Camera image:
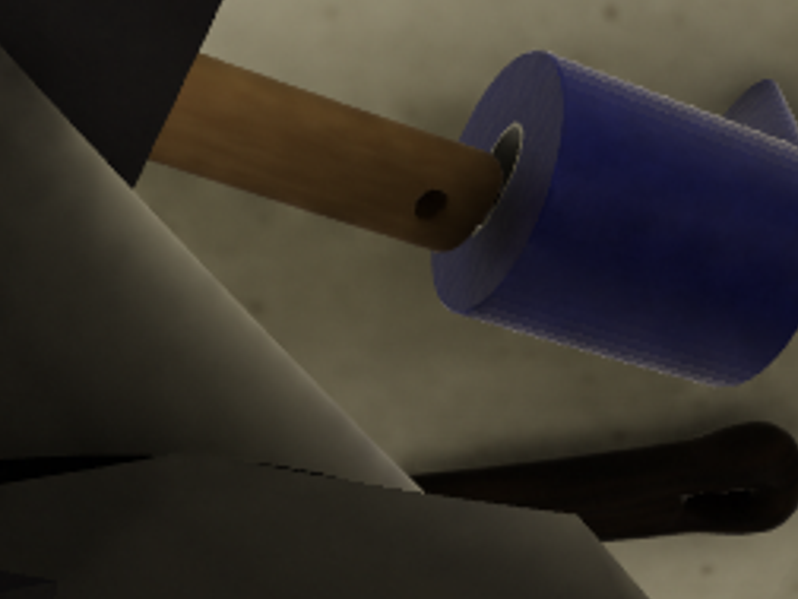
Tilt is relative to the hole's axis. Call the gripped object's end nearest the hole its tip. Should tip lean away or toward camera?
toward
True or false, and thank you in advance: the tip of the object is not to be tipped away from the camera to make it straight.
True
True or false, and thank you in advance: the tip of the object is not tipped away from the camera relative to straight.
False
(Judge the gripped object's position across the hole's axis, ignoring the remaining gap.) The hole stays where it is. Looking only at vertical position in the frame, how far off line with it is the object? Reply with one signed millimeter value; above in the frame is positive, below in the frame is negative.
-5.7 mm
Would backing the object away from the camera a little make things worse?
No
